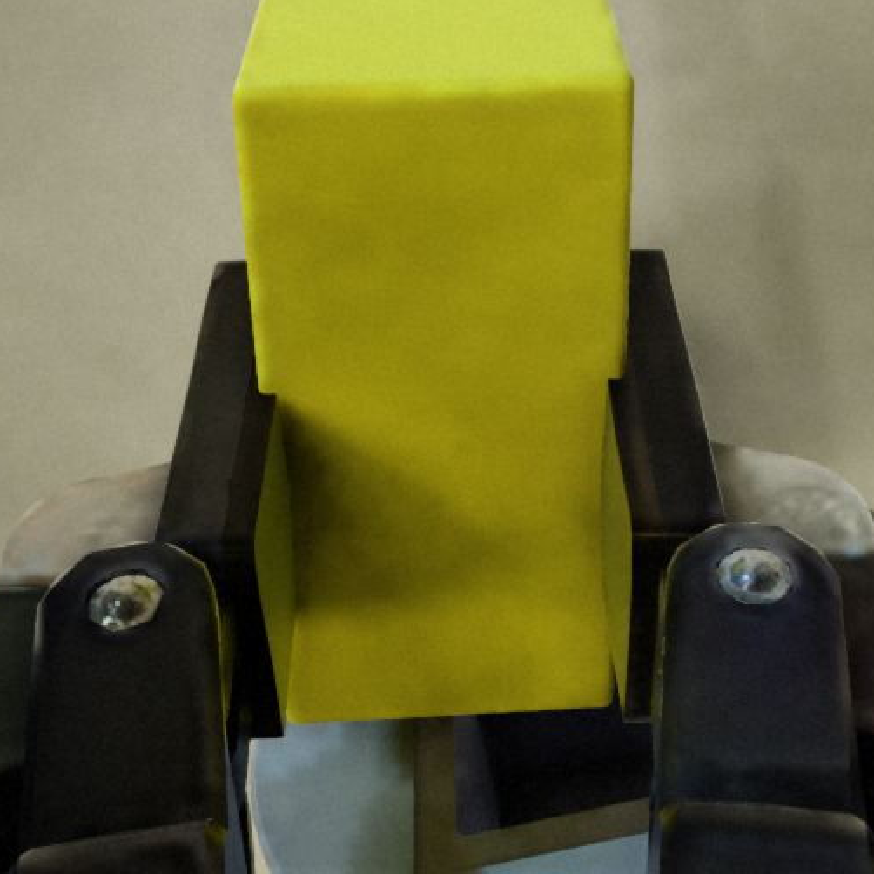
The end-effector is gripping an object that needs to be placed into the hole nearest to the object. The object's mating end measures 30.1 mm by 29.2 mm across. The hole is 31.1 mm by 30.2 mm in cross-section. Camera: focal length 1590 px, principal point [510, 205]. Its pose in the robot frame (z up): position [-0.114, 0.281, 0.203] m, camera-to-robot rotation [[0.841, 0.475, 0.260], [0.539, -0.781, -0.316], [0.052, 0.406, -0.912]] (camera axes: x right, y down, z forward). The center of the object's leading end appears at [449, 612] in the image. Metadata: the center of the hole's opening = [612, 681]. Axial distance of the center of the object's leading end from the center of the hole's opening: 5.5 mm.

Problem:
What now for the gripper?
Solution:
Swing the object's back end 10 degrees left and 3 degrees away from the camera, pivoting on its leading end. Move the object 13.5 mm right and 8.8 mm towards the camera. Then push it straight in.

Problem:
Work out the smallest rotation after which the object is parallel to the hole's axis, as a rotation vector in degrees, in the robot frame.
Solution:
[-1, -1, 11]

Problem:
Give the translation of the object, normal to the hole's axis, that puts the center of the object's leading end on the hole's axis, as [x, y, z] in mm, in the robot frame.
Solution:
[10.3, 9.9, 7.5]
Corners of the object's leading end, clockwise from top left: [303, 529], [585, 515], [620, 711], [286, 729]
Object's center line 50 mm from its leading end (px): [432, 139]
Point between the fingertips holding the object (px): [442, 336]
